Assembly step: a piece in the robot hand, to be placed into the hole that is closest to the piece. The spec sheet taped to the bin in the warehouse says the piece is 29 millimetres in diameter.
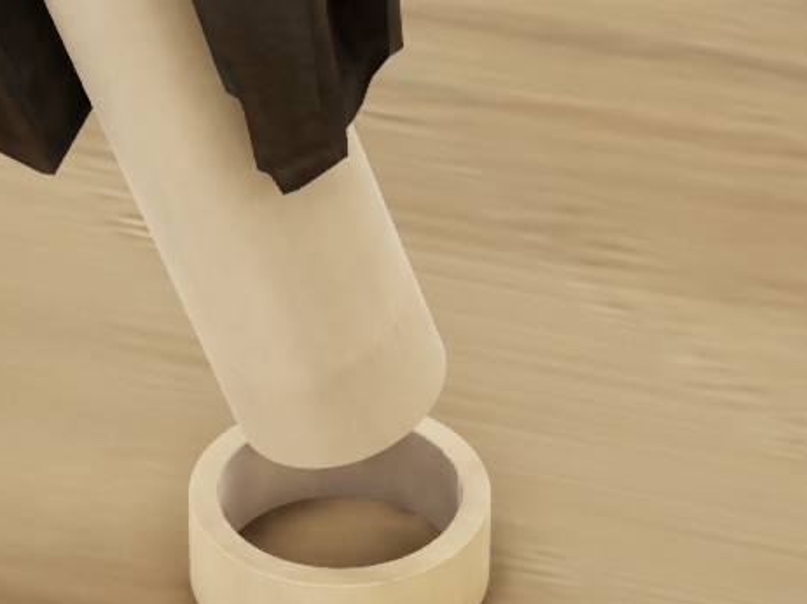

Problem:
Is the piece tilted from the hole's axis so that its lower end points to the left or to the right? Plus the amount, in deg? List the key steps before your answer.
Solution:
Lower end at [341, 387]
50 mm back along its center line: [225, 119]
If it were straight, that would be at [342, 72]
The difference has a component of 116.1 px to the left
At about 7.98 px/mm, that's 116.1 / 7.98 = 14.5 mm
Its top leans asin(14.5 / 50) = 17° that way, so its lower end points to the right
Answer: 17° right
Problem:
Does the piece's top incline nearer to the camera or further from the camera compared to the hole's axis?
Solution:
nearer
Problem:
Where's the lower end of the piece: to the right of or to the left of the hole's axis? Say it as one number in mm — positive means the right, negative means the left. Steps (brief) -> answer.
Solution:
Lower end at [341, 387], hole at [339, 489]
Gap along the axis ≈ 17.4 mm
Pushed straight in, it lands at [341, 489]
Its miss has a component of 1.8 px to the right
Scale that way ≈ 7.42 px/mm
Offset = 1.8 / 7.42 = 0.2 mm
Answer: 0.2
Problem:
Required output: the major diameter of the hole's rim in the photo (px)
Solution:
243
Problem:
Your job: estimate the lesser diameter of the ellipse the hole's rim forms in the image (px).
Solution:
151
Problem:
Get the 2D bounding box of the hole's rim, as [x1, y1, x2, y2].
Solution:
[218, 415, 460, 566]
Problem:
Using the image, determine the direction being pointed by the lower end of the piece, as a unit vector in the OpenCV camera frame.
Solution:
[0.28, 0.67, 0.69]
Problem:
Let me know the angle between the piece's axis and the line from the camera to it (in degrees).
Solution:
47
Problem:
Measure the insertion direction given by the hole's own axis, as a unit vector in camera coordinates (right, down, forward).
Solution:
[-0.01, 0.79, 0.61]
